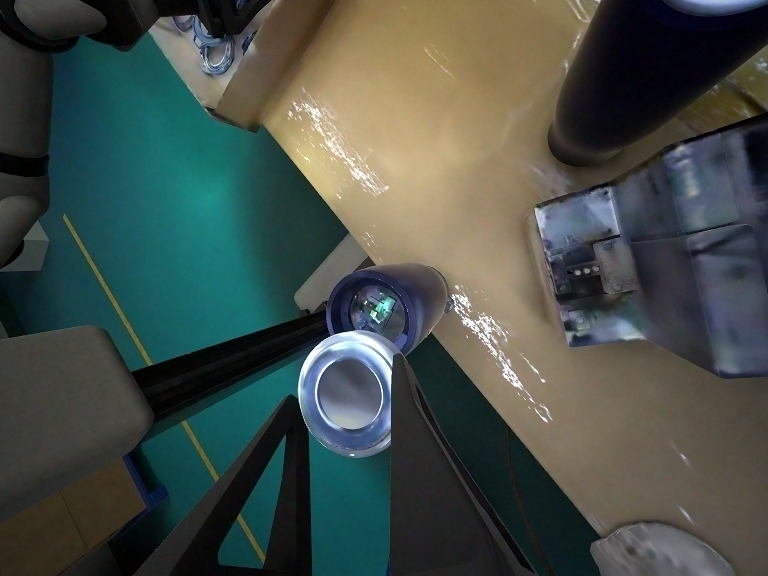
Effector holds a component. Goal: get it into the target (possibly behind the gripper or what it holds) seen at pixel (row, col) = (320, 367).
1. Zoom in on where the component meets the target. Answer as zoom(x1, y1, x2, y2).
zoom(240, 250, 520, 530)
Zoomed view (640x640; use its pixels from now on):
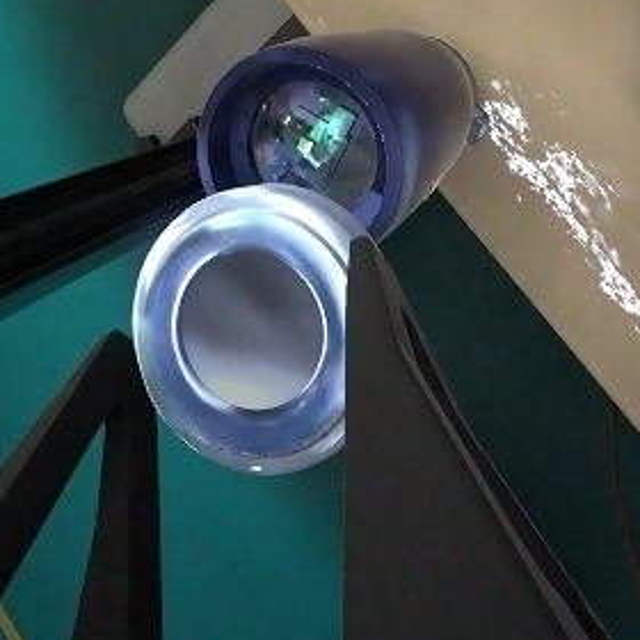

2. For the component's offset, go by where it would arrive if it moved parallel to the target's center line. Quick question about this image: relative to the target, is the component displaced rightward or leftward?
It's displaced rightward.

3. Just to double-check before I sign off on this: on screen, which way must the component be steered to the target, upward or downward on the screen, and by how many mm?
Upward, 24.9 mm

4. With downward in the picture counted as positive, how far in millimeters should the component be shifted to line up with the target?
-24.9 mm

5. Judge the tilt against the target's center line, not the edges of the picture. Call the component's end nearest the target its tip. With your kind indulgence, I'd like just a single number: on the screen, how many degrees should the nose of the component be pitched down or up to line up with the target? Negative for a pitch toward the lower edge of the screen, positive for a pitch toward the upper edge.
+12°
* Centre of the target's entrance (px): [291, 160]
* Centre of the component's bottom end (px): [274, 310]
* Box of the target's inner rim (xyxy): [208, 63, 386, 255]
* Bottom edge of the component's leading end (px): [265, 441]
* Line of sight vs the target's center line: 29°
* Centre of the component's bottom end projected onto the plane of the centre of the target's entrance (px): [339, 244]
